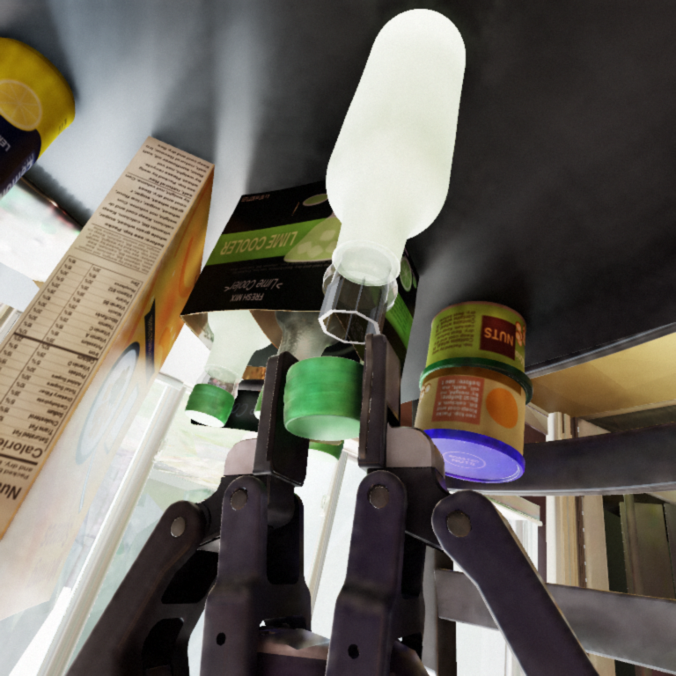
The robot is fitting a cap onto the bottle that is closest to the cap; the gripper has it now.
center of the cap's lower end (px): [329, 373]
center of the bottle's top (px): [349, 328]
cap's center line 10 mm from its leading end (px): [328, 404]
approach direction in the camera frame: [0.22, -0.84, 0.49]
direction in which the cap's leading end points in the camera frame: [0.02, -0.87, 0.50]
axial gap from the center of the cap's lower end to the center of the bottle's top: 17.3 mm
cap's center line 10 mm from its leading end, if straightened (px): [321, 403]
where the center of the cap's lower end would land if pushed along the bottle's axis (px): [341, 326]

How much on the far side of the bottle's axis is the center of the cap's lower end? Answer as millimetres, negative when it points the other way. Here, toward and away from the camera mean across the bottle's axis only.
0.6

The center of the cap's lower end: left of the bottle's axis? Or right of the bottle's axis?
left

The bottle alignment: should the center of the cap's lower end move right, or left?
right

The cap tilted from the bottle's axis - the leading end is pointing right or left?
left

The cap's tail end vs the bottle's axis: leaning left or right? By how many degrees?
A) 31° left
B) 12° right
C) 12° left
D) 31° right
B
